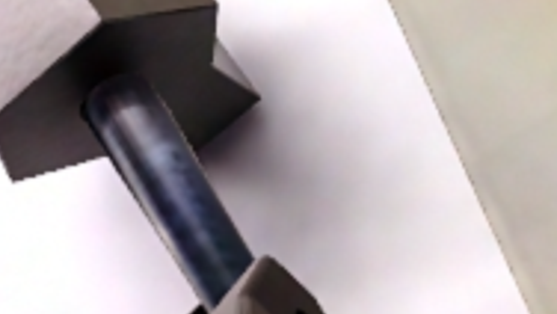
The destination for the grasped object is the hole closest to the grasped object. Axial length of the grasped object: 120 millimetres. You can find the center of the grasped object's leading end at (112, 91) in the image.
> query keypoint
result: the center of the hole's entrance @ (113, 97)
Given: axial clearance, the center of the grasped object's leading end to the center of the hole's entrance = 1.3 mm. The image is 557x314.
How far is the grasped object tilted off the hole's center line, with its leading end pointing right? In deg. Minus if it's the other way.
1
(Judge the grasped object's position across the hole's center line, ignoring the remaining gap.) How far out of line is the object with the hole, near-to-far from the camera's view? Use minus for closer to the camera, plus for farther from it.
-5.8 mm
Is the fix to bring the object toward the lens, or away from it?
Away from the lens, 5.8 mm.
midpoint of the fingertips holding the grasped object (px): (253, 303)
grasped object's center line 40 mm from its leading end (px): (211, 250)
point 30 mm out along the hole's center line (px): (185, 209)
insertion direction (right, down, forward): [-0.54, -0.75, 0.39]
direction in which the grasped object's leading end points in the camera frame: [-0.52, -0.76, 0.38]
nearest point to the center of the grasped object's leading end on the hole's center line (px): (116, 102)
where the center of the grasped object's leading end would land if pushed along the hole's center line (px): (109, 86)
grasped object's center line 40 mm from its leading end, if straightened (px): (214, 248)
